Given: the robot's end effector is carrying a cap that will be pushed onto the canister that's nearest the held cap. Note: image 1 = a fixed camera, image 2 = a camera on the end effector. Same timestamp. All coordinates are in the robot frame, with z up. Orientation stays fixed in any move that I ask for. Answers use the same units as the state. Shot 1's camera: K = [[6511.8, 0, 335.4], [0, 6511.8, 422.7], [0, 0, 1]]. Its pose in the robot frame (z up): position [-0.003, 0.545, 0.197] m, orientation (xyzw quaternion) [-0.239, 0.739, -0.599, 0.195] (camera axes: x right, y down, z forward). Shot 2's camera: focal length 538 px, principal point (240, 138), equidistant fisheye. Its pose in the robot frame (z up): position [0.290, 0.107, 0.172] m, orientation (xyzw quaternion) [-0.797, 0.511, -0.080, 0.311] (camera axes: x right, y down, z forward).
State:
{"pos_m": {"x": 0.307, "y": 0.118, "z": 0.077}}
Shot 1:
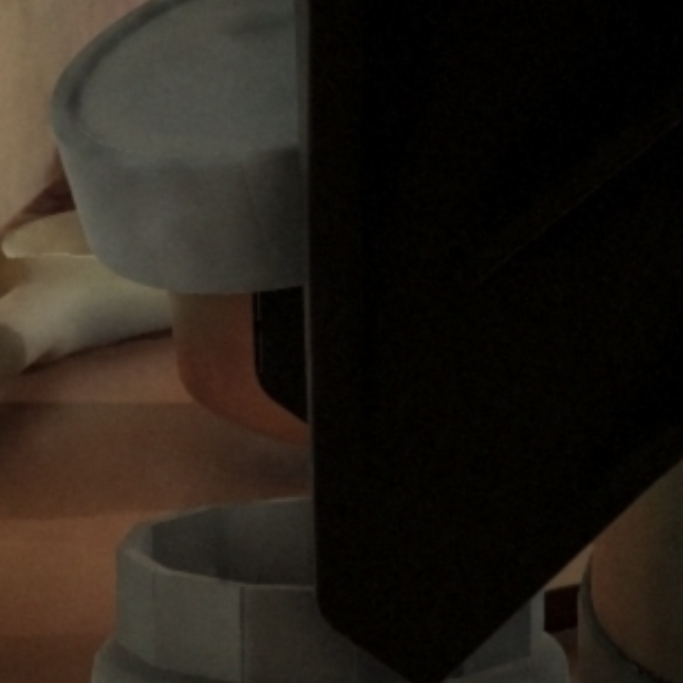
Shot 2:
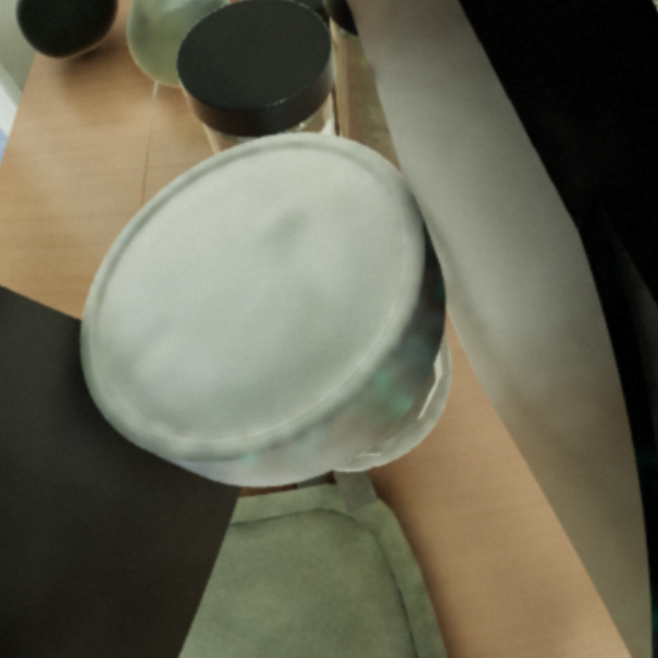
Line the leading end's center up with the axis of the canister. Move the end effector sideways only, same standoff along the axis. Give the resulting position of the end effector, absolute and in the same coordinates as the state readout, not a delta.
{"x": 0.313, "y": 0.111, "z": 0.077}
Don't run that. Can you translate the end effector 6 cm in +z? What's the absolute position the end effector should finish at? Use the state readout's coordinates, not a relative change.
{"x": 0.307, "y": 0.118, "z": 0.137}
